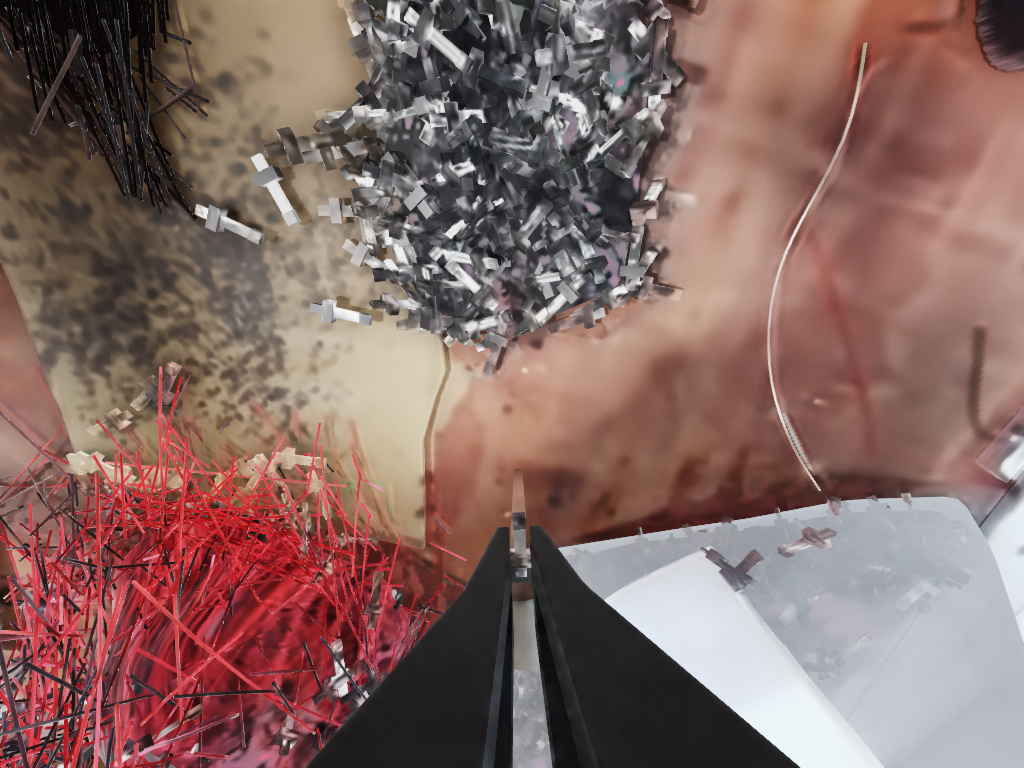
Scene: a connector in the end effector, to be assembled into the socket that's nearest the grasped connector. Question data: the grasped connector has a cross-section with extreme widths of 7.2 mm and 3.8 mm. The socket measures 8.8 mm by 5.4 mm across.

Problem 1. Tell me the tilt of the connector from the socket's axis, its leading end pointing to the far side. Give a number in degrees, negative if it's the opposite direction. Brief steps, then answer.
Leading end at (521, 575)
10 mm back along its center line: (520, 546)
If it were straight, that would be at (520, 546)
The difference has a component of 0.7 px to the far side
At about 2.78 px/mm, that's 0.7 / 2.78 = 0.3 mm
Its tail end leans asin(0.3 / 10) = 2° that way, so its leading end points to the near side
Answer: -2
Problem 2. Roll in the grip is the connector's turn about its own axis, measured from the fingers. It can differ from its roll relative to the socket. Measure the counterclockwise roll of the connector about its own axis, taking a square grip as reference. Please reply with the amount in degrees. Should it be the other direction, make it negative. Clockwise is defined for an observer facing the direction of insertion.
-1
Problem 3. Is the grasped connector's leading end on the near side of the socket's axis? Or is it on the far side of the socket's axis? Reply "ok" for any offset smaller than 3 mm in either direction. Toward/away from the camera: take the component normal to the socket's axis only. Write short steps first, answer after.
Leading end at (521, 575), socket at (519, 574)
Gap along the axis ≈ 2.2 mm
Pushed straight in, it lands at (521, 581)
Its miss has a component of 6.7 px to the near side
Scale that way ≈ 2.91 px/mm
Offset = 6.7 / 2.91 = 2.3 mm
Answer: ok
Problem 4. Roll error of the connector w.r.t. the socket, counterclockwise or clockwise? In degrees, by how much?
1° counterclockwise
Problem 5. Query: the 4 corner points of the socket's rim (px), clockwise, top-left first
(504, 567), (534, 566), (535, 582), (503, 582)
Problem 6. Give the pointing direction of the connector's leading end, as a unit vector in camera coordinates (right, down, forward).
[0.04, 0.94, 0.34]
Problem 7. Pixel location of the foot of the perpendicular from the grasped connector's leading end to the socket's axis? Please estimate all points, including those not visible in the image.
(519, 568)
